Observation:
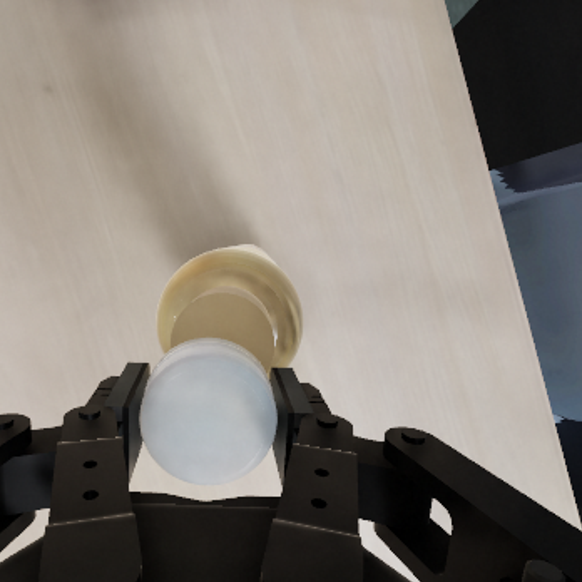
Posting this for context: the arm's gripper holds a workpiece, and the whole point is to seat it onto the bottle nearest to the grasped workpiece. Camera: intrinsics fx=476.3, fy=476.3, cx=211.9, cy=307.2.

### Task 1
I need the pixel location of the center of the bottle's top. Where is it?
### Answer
(221, 344)
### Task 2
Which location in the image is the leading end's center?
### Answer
(208, 399)
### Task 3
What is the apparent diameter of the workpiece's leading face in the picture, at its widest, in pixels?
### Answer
127 px
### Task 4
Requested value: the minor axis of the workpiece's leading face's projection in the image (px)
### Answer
121 px
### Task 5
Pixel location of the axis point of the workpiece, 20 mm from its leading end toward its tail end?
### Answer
(208, 423)
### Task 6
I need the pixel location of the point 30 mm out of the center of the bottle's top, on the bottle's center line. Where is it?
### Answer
(214, 368)
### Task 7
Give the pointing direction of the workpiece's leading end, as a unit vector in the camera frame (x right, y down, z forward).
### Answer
[0.00, -0.15, 0.99]
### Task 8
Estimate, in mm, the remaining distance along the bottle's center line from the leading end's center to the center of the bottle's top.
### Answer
Can't tell exactly from nearly end-on: roughly 0 to 14 mm. A look from the side would settle it.
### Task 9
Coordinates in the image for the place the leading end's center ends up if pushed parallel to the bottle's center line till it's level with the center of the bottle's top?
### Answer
(211, 391)
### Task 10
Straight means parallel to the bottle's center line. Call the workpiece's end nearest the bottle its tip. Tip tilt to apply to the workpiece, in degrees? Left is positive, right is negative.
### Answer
-5°
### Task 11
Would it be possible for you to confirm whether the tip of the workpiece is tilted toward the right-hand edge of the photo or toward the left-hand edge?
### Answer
It is tilted toward the left-hand edge.
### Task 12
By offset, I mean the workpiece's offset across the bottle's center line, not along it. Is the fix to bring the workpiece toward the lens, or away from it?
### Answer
Toward the lens, 17 mm.
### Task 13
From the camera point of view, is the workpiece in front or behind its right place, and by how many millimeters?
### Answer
Behind, 17 mm
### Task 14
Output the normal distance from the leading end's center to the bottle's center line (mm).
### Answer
17 mm
